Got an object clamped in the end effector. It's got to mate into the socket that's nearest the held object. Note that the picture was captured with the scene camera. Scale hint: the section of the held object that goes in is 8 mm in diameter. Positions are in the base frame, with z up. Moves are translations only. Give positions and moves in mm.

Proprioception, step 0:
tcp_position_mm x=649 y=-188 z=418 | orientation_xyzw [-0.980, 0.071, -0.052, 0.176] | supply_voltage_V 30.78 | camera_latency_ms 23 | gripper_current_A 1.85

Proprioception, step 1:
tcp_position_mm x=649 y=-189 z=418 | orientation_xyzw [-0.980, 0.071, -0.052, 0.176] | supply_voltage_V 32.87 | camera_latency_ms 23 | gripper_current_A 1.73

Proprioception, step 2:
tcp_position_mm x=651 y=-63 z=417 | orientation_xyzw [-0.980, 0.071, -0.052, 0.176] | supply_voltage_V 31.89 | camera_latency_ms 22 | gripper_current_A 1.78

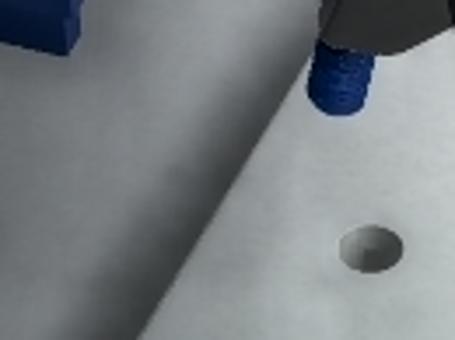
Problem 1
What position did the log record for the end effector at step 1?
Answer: x=649 y=-189 z=418
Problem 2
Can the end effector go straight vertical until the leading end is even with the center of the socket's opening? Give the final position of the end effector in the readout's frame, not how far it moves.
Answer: x=651 y=-63 z=385
